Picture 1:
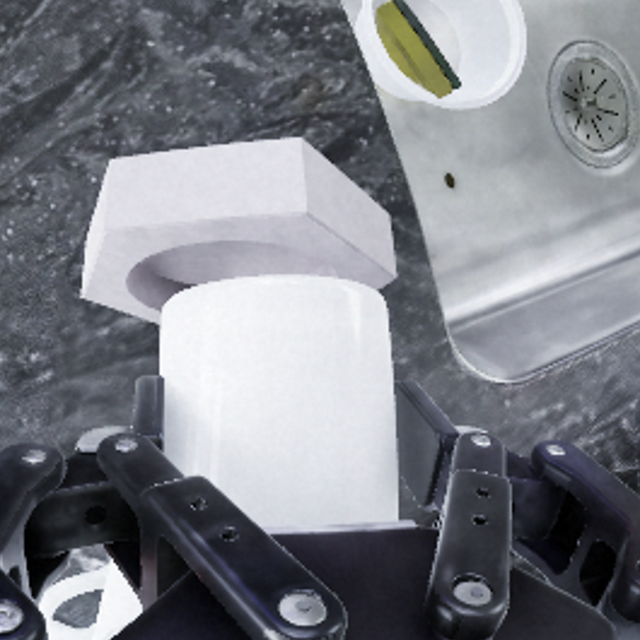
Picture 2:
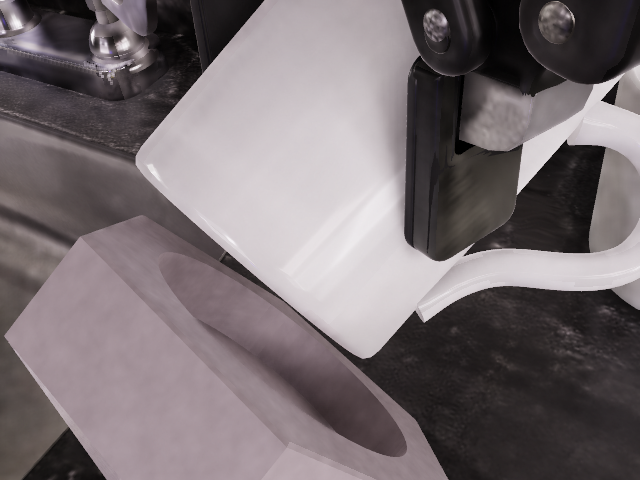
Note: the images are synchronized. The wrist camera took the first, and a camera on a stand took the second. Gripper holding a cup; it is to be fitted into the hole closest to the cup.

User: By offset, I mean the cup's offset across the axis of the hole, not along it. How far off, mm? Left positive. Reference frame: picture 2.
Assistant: 18 mm

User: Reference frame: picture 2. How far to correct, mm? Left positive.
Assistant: -18 mm

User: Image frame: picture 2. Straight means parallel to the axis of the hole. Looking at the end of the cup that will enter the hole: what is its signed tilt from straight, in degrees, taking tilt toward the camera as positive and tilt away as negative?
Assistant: 6°

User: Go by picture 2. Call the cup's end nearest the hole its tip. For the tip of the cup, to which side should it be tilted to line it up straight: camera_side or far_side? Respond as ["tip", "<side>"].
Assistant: ["tip", "far_side"]

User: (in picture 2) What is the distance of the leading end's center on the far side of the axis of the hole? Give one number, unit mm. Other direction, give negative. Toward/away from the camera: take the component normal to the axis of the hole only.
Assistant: -5

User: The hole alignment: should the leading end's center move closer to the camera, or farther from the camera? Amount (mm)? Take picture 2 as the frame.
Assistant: Farther, 5 mm

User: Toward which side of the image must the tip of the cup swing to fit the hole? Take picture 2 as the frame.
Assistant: Right
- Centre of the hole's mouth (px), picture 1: (232, 288)
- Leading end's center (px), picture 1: (273, 304)
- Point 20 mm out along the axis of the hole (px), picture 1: (232, 347)
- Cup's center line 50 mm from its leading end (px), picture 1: (276, 475)
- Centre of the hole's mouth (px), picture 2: (285, 347)
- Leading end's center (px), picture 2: (250, 263)
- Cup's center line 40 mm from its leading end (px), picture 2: (368, 126)
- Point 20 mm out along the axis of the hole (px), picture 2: (340, 278)
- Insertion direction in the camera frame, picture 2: [-0.62, 0.79, 0.05]
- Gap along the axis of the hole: 11 mm
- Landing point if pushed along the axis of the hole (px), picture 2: (220, 301)
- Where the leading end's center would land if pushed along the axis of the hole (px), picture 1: (272, 271)

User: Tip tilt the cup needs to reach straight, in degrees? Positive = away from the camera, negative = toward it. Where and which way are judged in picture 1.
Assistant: +6°

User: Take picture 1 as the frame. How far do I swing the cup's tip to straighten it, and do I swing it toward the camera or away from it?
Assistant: 6°, away from the camera
